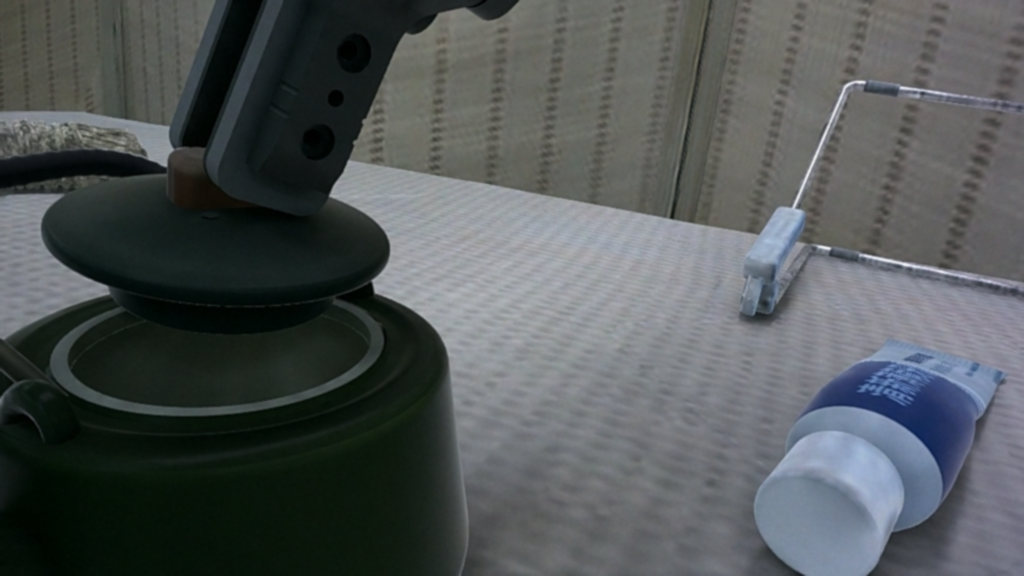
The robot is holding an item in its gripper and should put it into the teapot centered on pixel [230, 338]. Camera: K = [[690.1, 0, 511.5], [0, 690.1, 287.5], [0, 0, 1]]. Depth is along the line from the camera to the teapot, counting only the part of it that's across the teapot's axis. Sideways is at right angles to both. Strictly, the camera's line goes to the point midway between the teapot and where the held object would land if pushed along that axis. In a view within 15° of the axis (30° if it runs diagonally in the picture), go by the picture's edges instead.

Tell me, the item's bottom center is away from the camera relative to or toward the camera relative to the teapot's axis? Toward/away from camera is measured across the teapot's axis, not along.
Away
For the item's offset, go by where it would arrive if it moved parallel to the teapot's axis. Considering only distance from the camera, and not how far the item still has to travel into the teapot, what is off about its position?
It is too far from the camera
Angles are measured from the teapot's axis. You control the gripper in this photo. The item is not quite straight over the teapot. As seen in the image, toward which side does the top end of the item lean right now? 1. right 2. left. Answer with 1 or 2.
1
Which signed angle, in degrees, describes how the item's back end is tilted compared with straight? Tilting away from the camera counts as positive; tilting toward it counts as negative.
-6°
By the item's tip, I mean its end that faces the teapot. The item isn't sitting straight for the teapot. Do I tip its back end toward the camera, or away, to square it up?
Away
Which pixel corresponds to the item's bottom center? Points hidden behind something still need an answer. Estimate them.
[228, 284]
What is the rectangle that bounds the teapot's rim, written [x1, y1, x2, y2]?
[67, 291, 371, 406]
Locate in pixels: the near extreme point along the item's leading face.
[230, 335]
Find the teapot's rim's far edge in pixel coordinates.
[228, 291]
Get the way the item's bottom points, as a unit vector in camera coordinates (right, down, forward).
[-0.21, 0.90, 0.38]
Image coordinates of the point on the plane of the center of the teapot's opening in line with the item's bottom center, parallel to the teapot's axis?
[230, 323]
